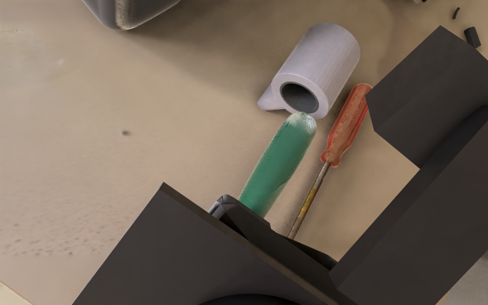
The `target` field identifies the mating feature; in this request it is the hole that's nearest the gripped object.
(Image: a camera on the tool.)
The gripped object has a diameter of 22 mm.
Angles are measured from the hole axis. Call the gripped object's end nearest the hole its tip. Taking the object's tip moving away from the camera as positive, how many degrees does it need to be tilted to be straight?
4°
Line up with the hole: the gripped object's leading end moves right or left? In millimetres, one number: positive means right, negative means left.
-10.8
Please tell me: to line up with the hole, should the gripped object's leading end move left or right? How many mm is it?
Left, 10.8 mm
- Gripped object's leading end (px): (308, 115)
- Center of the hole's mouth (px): (298, 98)
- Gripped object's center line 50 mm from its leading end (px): (267, 181)
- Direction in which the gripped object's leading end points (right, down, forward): [0.53, -0.80, 0.30]
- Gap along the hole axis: 7.7 mm
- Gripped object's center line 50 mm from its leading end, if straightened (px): (268, 179)
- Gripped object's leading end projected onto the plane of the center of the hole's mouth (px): (313, 107)
